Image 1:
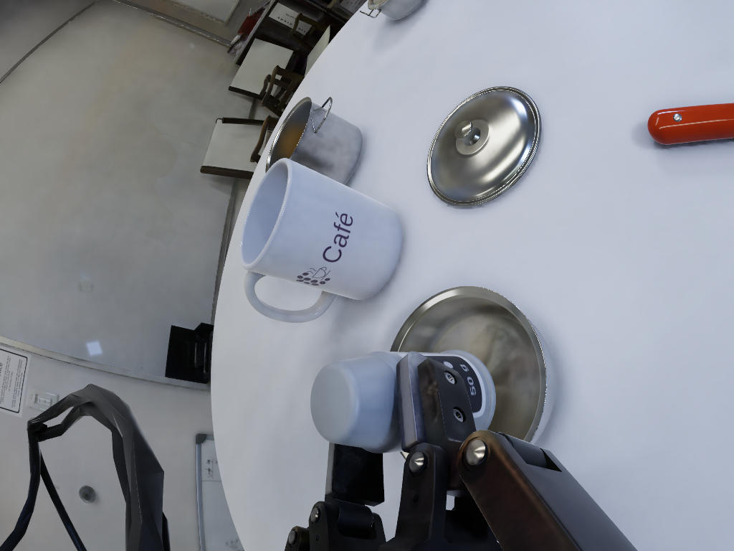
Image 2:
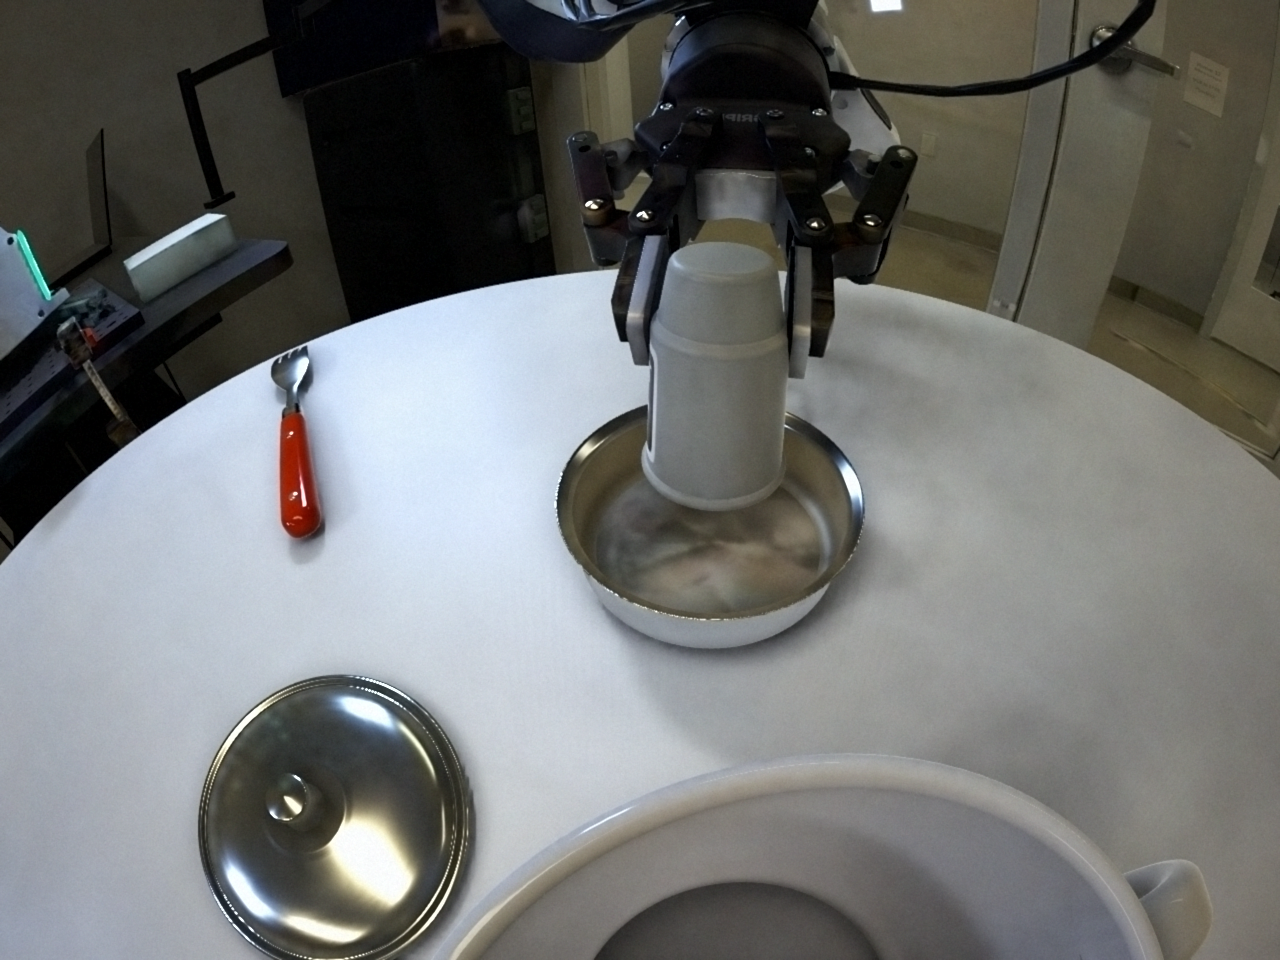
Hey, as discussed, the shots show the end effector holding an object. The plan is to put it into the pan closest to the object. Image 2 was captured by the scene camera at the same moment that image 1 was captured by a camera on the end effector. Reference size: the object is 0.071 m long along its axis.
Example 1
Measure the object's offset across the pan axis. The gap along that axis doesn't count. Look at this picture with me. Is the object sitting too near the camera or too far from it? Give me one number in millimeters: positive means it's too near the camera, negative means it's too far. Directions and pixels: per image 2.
-7.9 mm
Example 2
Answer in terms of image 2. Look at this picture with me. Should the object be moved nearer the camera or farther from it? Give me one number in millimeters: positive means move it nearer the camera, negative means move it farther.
+7.9 mm
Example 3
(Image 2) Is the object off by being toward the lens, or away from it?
Away from the lens, 7.9 mm.
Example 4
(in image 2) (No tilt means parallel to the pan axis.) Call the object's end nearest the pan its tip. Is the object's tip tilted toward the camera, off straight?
Yes.
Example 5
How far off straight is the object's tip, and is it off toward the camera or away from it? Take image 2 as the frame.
2.0°, toward the camera
